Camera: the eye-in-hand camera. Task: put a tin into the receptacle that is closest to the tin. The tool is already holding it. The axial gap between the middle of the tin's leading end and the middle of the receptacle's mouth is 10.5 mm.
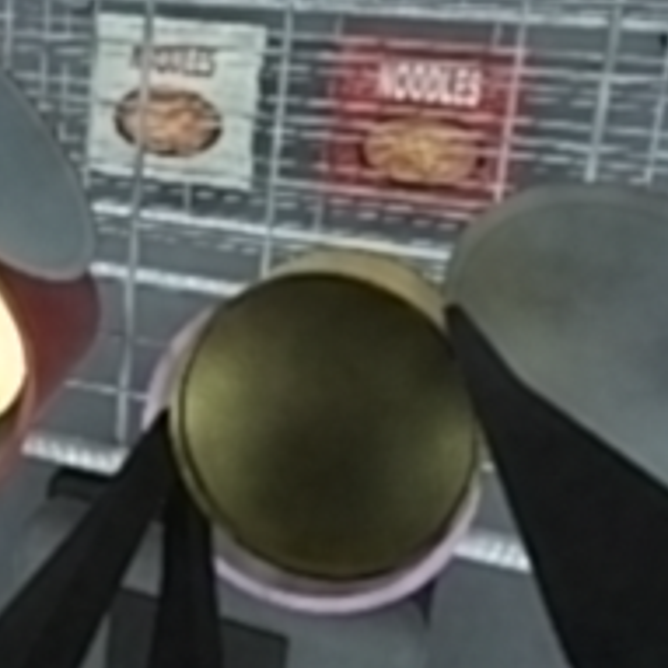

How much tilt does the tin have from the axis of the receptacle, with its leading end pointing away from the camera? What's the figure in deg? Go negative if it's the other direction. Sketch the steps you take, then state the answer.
Leading end at (345, 368)
30 mm back along its center line: (327, 410)
If it were straight, that would be at (327, 420)
The difference has a component of 8.8 px towards the camera
At about 4.42 px/mm, that's 8.8 / 4.42 = 2.0 mm
Its rear end leans asin(2.0 / 30) = 4° that way, so its leading end points away from the camera
Final answer: 4
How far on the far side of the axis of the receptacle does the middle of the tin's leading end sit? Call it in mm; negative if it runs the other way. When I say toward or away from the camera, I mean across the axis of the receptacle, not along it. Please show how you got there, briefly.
Leading end at (345, 368), receptacle at (302, 449)
Gap along the axis ≈ 10.5 mm
Pushed straight in, it lands at (349, 354)
Its miss has a component of 106.2 px towards the camera
Scale that way ≈ 3.44 px/mm
Offset = 106.2 / 3.44 = 30.9 mm
Final answer: -30.9
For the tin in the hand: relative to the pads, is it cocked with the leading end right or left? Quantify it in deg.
0°
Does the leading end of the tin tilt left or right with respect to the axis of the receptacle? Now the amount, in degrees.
2° right
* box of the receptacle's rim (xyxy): [156, 297, 466, 596]
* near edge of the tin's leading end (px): (386, 254)
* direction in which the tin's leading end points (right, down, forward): [0.25, -0.05, 0.97]
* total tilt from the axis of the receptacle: 4°
